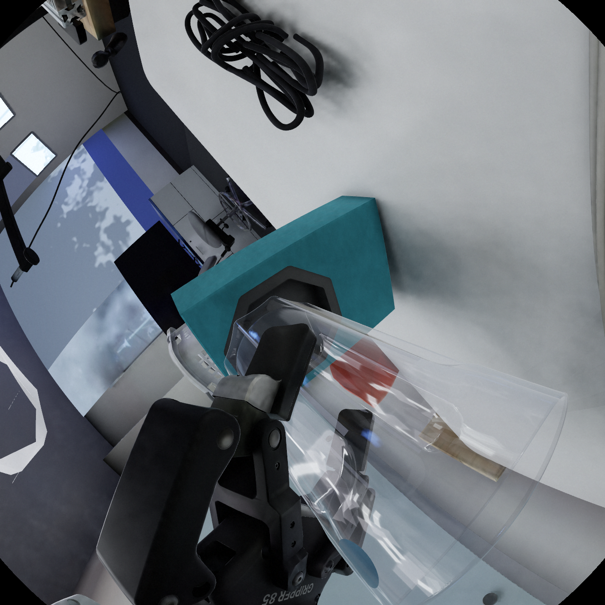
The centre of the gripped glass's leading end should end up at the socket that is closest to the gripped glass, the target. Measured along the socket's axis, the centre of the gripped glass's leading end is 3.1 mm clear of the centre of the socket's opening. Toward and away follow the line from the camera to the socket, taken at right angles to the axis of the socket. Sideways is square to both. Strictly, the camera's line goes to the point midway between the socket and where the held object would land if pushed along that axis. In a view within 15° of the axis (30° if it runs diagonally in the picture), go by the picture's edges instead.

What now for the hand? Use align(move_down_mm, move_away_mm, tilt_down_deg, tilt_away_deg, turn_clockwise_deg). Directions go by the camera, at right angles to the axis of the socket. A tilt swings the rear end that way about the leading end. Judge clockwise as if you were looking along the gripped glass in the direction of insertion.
align(-13.0, 4.5, 1, 2, 0)
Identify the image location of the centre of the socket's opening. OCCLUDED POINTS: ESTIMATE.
[289, 333]
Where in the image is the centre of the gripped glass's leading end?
[275, 347]
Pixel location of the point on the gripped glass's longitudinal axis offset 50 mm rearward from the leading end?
[323, 388]
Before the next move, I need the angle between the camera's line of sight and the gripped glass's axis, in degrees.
40°
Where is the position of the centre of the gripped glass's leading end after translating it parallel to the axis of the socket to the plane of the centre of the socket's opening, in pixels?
[272, 345]
